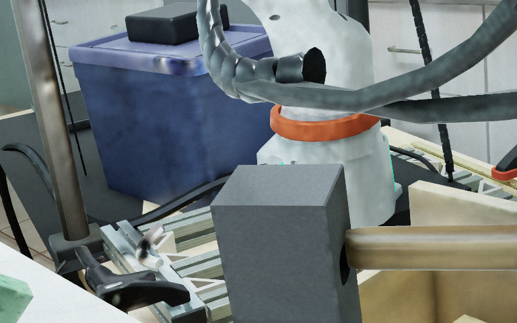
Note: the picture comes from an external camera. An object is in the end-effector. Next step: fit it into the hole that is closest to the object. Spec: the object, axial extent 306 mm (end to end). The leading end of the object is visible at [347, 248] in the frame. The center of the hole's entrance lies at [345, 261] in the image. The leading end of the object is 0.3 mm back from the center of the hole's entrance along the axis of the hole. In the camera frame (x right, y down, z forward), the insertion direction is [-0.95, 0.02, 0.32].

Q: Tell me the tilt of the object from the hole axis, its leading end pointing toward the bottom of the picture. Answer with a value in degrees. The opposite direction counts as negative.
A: 1
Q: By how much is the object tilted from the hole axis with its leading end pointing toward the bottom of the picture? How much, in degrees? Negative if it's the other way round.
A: 1
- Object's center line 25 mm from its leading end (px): [420, 248]
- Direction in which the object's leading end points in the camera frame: [-0.95, 0.04, 0.32]
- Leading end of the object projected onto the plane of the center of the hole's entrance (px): [347, 248]
